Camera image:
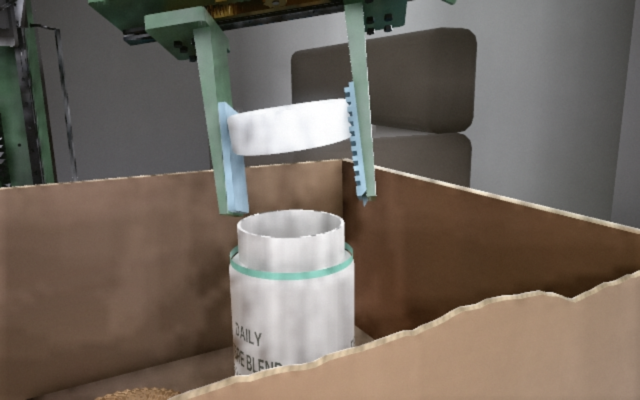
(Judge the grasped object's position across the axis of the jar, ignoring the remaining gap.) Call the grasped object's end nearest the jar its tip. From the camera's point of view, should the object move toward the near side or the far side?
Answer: Toward the near side.
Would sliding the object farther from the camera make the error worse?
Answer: Yes
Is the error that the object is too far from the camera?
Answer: Yes
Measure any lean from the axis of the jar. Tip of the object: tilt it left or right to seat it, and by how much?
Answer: Left by 7°
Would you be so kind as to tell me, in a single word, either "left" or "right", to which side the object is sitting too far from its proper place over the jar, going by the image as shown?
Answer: right
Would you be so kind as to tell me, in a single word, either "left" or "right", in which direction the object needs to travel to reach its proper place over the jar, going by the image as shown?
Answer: left
